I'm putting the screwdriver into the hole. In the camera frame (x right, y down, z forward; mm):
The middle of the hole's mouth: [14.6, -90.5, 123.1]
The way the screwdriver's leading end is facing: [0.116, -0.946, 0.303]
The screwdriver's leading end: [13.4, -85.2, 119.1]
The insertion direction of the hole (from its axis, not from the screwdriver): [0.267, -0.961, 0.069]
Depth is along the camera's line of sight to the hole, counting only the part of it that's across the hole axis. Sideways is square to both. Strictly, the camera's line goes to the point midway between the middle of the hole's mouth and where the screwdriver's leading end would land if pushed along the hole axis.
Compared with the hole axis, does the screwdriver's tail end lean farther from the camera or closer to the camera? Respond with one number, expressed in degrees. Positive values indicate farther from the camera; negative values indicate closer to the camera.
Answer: -15

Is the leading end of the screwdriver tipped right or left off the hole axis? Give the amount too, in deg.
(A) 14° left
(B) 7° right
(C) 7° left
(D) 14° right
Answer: C

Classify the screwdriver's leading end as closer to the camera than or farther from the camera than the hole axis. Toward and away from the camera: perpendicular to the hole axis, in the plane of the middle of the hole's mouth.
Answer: closer
